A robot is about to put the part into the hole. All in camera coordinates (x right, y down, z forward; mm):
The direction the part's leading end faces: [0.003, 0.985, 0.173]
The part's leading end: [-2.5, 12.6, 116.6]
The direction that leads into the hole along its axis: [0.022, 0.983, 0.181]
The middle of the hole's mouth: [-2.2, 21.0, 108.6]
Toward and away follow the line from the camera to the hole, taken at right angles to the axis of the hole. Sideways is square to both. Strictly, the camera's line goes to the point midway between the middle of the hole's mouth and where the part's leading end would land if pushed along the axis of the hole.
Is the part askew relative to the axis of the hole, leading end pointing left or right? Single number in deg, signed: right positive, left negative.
-1

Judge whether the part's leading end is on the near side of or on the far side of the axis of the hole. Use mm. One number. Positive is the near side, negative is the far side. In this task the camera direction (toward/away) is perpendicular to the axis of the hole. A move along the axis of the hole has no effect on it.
-9.3

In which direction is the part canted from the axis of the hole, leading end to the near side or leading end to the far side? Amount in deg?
0 degrees
